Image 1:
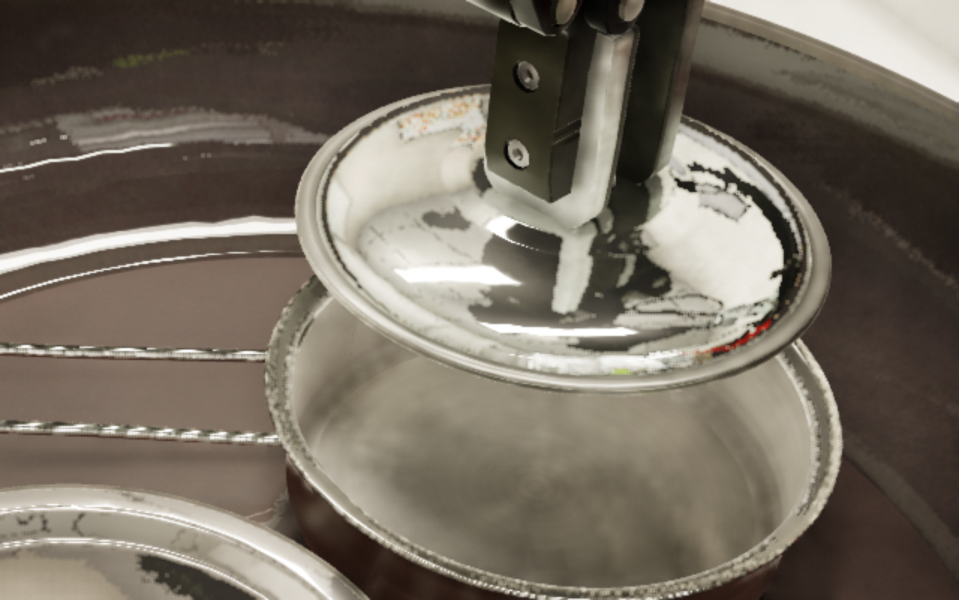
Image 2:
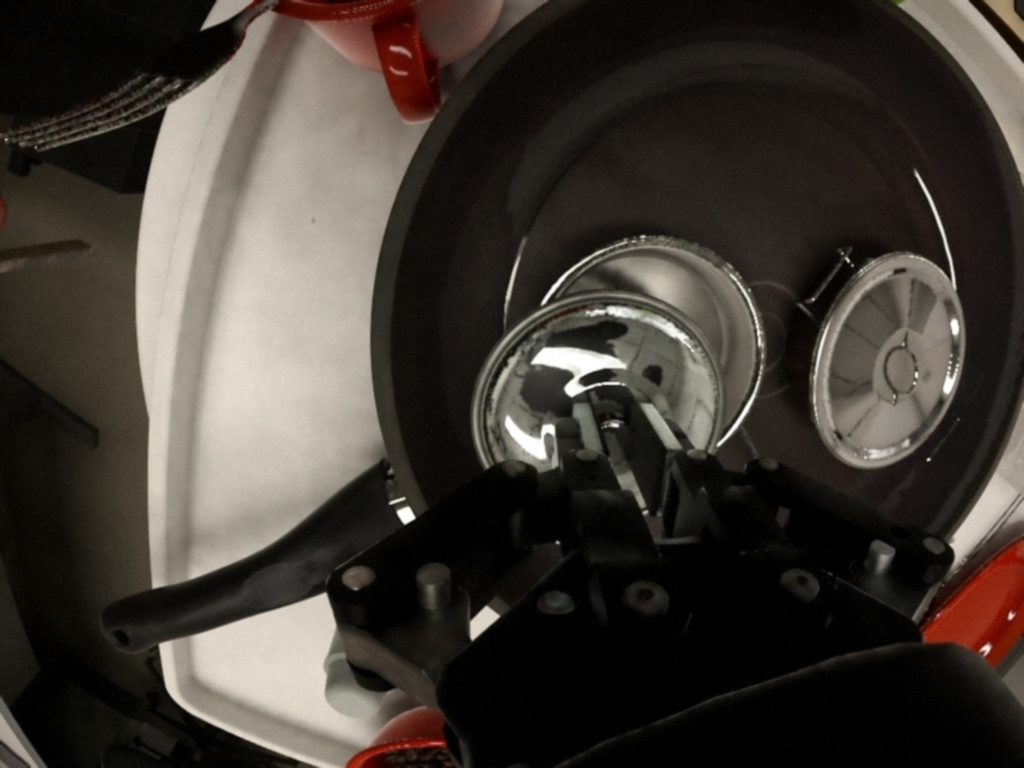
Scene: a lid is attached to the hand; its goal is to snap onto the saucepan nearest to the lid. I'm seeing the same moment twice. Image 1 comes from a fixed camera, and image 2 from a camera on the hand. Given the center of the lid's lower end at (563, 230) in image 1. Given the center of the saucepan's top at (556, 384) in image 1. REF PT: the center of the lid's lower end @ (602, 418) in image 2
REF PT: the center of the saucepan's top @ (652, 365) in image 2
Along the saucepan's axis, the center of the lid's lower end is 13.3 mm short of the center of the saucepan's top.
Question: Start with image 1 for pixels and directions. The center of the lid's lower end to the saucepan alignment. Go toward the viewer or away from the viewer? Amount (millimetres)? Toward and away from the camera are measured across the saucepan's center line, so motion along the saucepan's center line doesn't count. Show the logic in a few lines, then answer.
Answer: Image 1: leading end at (563, 230), saucepan at (556, 384)
Image 2: leading end at (602, 418), saucepan at (652, 365)
Let g be the gap along the axis, d the offset away from image 1's camera, and s the offset to the right in image 1
s ≈ -3.8 mm
In image 1 it looks 26.9 mm out along the axis: 0.77 g + 0.64 d + 0.01 s = 26.9
In image 2 it looks -26.0 mm across the axis (right is positive): -0.96 d + 0.3 s = -26.0
Solving: g = 13.5 mm, d = 25.9 mm
Answer: toward, 25.9 mm

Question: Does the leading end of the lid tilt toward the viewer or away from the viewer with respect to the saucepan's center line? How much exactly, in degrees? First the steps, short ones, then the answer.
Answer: Leading end at (563, 230)
10 mm back along its center line: (570, 183)
If it were straight, that would be at (572, 184)
The difference has a component of 0.6 px away from the viewer
At about 3.18 px/mm, that's 0.6 / 3.18 = 0.2 mm
Its back end leans asin(0.2 / 10) = 1° that way, so its leading end points toward the viewer
Answer: toward, 1 degree

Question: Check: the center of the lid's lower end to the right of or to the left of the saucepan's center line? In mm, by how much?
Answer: left, 3.8 mm

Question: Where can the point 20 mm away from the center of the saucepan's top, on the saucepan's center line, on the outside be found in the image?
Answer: (574, 292)

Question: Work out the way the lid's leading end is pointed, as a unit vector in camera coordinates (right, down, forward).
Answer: [-0.10, 0.80, 0.59]

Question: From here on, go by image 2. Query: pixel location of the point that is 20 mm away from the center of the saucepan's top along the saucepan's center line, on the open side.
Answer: (667, 382)

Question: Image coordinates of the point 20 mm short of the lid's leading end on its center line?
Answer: (612, 443)

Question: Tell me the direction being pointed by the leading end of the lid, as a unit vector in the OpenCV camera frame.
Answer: [0.00, -0.35, 0.94]

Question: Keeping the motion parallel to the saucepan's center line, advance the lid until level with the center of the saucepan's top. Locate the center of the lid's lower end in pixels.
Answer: (596, 405)

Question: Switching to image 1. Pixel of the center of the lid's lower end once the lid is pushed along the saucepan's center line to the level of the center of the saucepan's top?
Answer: (552, 290)

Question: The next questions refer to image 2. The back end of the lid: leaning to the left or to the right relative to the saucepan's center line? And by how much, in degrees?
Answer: 0 degrees
